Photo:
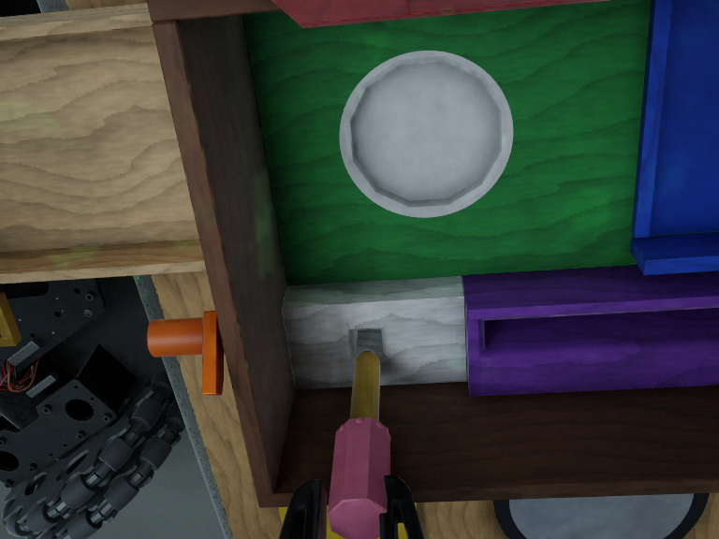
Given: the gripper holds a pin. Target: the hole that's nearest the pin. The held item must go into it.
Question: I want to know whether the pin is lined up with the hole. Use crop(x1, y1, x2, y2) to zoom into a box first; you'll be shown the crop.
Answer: crop(320, 300, 470, 450)
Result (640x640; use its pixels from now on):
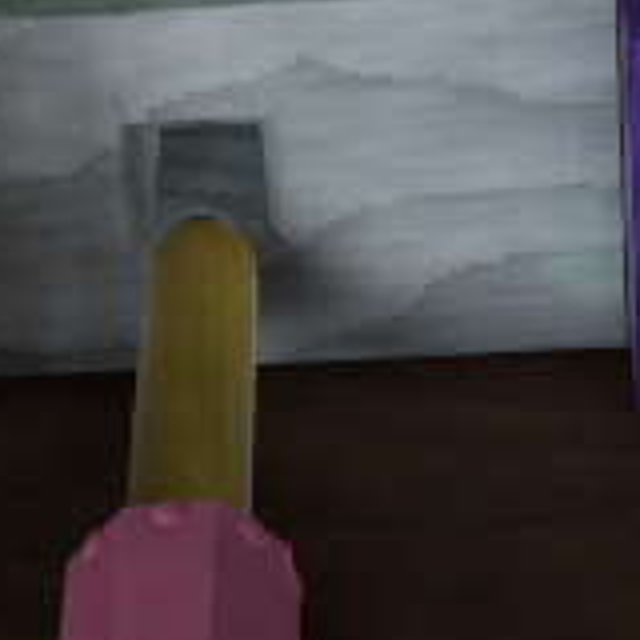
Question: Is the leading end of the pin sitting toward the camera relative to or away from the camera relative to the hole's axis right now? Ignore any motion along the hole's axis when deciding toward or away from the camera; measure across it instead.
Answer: Away
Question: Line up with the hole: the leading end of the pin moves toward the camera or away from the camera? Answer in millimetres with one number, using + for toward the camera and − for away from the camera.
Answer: 2.3
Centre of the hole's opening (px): (204, 187)
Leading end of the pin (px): (203, 235)
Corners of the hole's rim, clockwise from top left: (126, 131), (270, 123), (281, 242), (141, 249)
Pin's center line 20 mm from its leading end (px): (191, 462)
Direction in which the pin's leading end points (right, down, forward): [0.04, -0.49, 0.87]
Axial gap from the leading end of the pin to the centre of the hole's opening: 1.5 mm
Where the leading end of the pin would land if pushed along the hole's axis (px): (205, 220)
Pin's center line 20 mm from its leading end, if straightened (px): (188, 459)
